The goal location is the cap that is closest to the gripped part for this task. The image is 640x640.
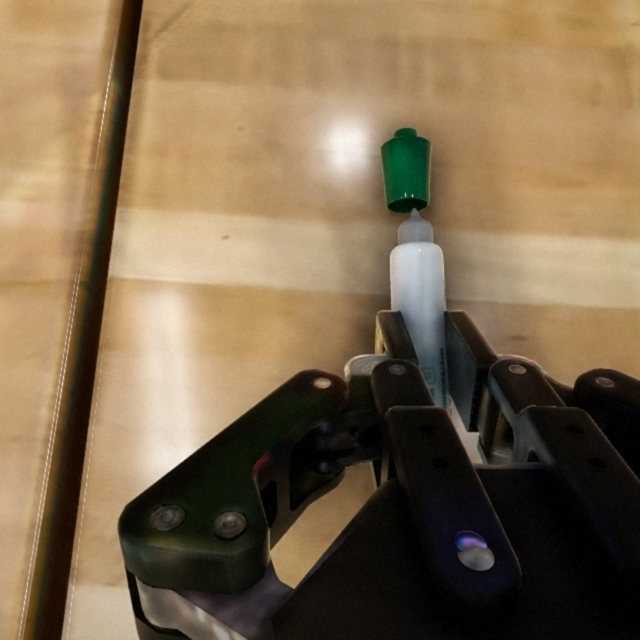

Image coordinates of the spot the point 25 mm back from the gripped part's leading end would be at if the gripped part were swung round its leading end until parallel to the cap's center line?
x=416, y=279

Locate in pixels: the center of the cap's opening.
x=407, y=205

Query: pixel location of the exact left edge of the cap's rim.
x=387, y=206

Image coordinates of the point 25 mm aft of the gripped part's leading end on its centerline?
x=417, y=277

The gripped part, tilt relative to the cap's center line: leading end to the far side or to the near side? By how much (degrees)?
Far side, 4 degrees

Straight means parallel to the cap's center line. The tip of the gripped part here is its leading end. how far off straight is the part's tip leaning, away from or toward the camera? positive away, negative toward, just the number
+4°

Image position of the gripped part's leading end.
x=414, y=208

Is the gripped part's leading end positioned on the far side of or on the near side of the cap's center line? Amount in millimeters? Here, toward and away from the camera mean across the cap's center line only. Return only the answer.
Near side, 3.3 mm

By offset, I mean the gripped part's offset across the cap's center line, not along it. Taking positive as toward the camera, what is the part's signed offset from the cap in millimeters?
+3.3 mm

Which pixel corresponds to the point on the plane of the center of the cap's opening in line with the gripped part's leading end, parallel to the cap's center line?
x=413, y=201

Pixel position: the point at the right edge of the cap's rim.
x=427, y=204

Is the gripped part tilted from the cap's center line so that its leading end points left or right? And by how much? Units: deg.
Left, 1 degree

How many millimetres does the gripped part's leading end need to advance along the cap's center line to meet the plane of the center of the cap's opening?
2.6 mm

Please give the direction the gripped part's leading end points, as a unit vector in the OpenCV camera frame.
[0.00, -0.97, 0.22]
